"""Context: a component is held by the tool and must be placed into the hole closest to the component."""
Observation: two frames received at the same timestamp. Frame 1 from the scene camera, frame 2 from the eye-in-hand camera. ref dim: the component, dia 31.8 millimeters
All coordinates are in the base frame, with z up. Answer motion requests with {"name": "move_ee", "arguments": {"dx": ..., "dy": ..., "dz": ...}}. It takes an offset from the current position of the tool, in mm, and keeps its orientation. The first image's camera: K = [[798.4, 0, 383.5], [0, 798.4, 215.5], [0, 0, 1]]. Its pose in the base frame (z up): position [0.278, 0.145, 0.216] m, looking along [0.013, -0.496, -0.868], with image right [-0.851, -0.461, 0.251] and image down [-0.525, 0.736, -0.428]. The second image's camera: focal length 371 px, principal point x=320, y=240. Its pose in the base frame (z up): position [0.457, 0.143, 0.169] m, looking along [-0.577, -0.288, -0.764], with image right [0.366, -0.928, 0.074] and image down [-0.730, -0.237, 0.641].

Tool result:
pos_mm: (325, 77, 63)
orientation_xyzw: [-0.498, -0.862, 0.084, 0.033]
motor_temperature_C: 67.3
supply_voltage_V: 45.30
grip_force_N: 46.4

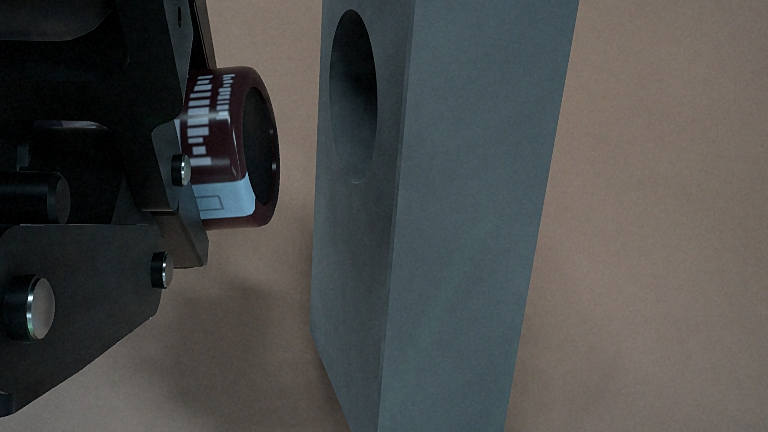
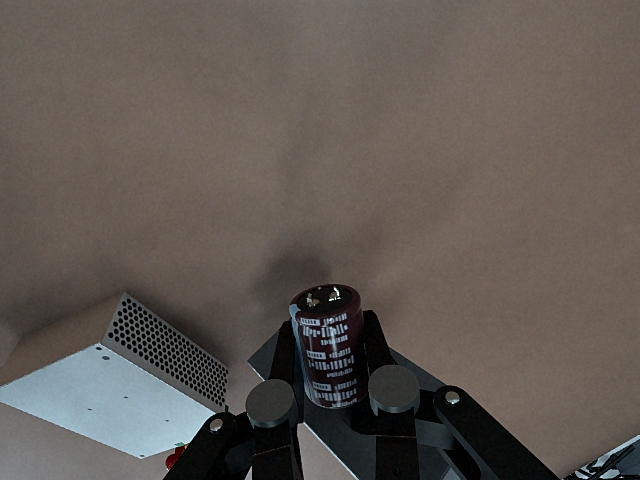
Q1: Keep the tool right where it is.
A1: {"name": "move_ee", "arguments": {"dx": 0, "dy": 0, "dz": 0}}
